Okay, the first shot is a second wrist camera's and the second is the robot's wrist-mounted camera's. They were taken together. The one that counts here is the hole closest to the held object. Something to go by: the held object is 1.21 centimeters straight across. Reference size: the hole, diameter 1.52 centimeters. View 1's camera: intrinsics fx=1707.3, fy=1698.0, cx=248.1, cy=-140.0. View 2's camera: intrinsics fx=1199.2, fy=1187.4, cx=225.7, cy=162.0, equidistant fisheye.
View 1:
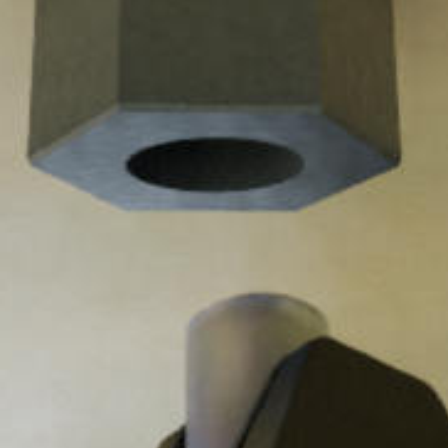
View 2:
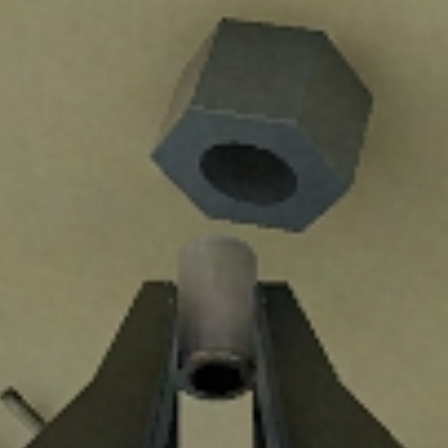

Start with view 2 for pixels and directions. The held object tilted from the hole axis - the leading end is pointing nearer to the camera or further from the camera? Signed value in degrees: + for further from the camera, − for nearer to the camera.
+12
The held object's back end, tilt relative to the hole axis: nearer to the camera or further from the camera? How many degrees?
nearer, 12°
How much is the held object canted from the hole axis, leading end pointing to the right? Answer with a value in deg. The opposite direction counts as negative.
-13
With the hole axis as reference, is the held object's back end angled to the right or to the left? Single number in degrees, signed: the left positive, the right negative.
-13
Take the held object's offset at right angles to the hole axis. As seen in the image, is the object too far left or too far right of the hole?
Too far left
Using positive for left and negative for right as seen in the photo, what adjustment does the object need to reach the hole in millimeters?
-0.7 mm
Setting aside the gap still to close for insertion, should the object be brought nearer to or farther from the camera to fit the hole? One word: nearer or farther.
nearer
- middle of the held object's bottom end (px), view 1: (256, 326)
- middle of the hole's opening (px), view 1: (215, 166)
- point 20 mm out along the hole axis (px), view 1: (215, 408)
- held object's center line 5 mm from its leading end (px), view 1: (259, 380)
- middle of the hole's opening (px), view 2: (248, 174)
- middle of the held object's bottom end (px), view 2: (216, 258)
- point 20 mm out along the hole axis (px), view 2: (213, 282)
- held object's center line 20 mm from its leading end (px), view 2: (216, 364)
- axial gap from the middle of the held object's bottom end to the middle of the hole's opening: 12.5 mm
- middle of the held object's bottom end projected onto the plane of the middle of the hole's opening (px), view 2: (237, 193)
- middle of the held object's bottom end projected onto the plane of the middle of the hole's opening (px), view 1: (254, 182)
